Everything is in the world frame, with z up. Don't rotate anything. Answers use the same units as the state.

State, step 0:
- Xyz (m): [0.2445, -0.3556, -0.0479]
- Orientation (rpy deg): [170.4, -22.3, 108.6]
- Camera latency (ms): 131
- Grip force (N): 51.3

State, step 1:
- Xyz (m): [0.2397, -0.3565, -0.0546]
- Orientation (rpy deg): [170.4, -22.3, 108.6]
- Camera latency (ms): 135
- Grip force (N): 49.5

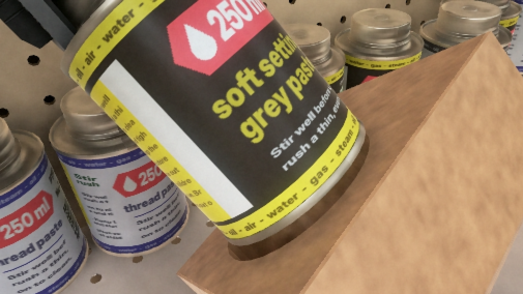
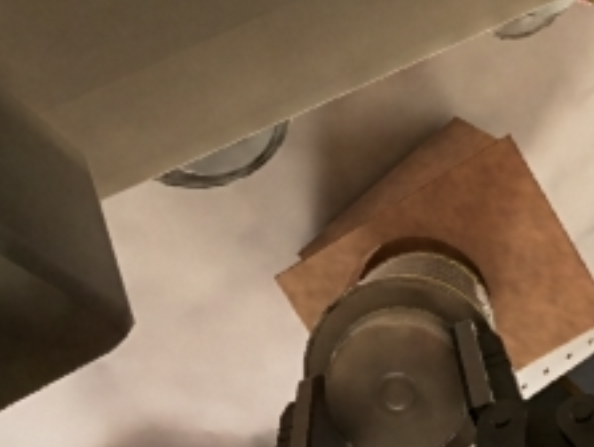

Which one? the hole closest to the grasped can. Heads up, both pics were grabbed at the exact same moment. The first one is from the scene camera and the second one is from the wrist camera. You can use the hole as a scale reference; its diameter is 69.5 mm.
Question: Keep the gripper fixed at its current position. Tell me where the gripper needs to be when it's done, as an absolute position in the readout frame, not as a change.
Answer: [0.2397, -0.3565, -0.0546]
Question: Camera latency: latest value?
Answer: 135 ms
